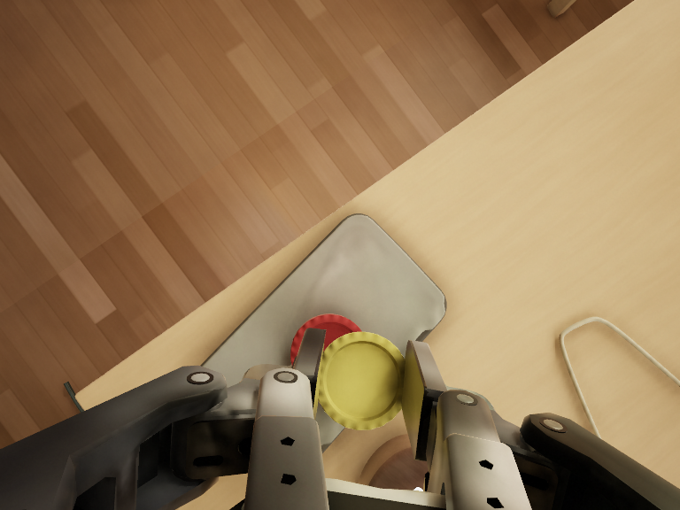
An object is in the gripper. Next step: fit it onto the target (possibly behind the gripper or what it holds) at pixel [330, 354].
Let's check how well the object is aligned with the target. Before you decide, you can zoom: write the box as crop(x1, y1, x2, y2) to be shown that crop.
crop(240, 280, 420, 460)
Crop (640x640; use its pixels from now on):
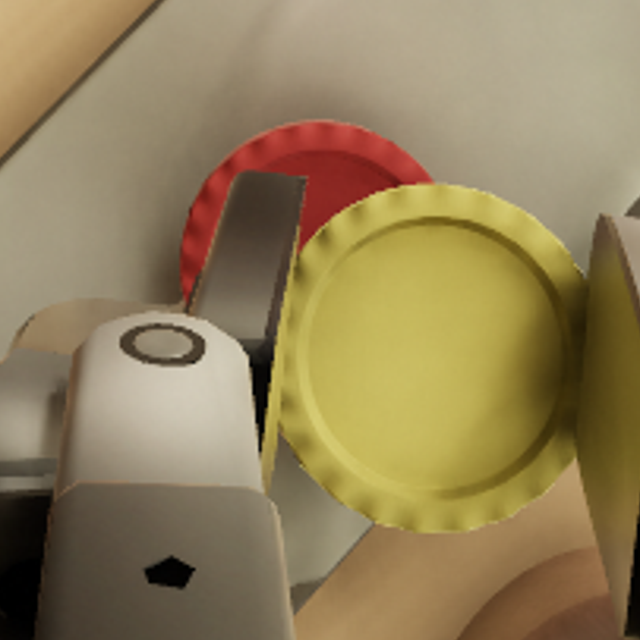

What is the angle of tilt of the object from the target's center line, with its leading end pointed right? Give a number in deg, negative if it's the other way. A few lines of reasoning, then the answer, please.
Leading end at (431, 349)
10 mm back along its center line: (438, 361)
If it were straight, that would be at (448, 372)
The difference has a component of 9.7 px left
At about 10.84 px/mm, that's 9.7 / 10.84 = 0.9 mm
Its rear end leans asin(0.9 / 10) = 5° that way, so its leading end points right
Final answer: 5

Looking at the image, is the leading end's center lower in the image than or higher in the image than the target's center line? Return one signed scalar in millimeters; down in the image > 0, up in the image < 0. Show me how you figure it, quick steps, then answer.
Leading end at (431, 349), target at (321, 264)
Gap along the axis ≈ 25.0 mm
Pushed straight on, it lands at (398, 302)
Its miss has a component of 39.8 px down in the image
Scale that way ≈ 8.87 px/mm
Offset = 39.8 / 8.87 = 4.5 mm
Final answer: 4.5

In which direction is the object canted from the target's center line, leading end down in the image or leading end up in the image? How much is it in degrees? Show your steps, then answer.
Leading end at (431, 349)
10 mm back along its center line: (438, 361)
If it were straight, that would be at (448, 372)
The difference has a component of 10.9 px up in the image
At about 11.12 px/mm, that's 10.9 / 11.12 = 1.0 mm
Its rear end leans asin(1.0 / 10) = 6° that way, so its leading end points down in the image
Final answer: Down, 6 deg

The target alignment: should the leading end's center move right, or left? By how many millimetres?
Left, 8.9 mm

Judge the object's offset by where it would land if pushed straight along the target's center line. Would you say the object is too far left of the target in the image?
No

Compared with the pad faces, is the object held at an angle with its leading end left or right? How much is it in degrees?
0 deg
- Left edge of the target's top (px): (178, 266)
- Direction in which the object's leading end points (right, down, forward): [-0.01, 0.17, 0.99]
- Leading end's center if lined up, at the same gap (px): (341, 304)
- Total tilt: 8 deg
